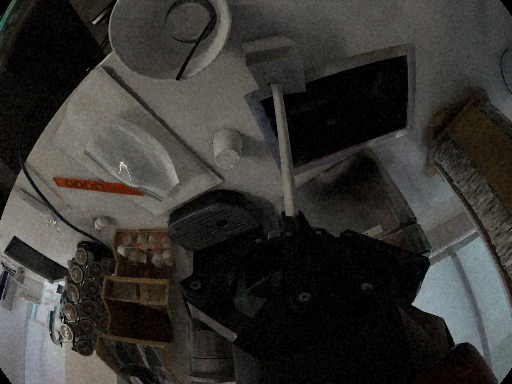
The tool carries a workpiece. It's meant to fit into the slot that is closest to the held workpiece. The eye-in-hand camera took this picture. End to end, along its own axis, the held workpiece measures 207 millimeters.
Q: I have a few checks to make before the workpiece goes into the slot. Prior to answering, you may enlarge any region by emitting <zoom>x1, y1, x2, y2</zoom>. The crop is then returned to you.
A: <zoom>230, 50, 330, 150</zoom>
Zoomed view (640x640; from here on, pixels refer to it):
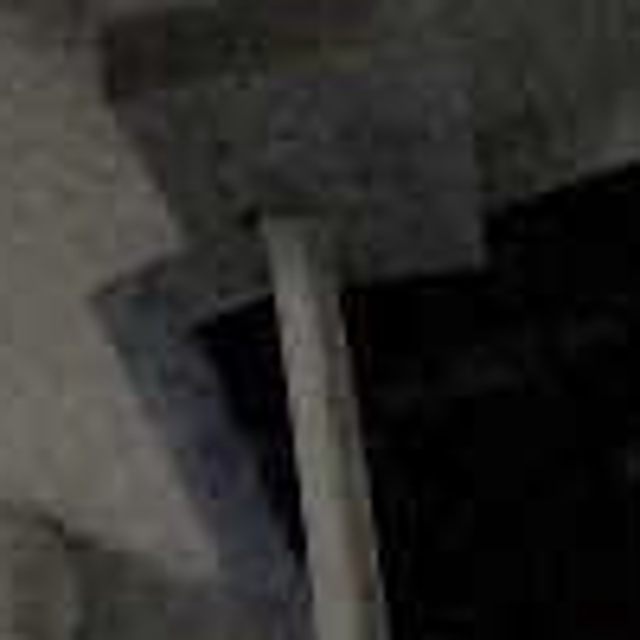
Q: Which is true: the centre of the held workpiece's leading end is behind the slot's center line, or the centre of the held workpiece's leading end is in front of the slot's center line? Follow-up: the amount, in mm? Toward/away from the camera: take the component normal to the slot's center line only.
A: Hard to tell from this view: probably between 11 mm in front and 1 mm in front. I'd look again from closer, or from another side.
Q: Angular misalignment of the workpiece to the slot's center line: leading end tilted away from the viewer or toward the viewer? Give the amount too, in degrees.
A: away, 20°
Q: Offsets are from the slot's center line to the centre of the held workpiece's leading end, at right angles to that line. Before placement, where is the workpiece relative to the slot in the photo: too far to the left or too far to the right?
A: It's too far to the right.
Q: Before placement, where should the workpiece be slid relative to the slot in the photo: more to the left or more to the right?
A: It should be slid more to the left.
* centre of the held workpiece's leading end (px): [295, 217]
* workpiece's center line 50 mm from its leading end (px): [328, 434]
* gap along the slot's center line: 2 mm
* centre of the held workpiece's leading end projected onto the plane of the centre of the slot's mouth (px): [293, 206]
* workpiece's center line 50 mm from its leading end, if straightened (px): [325, 489]
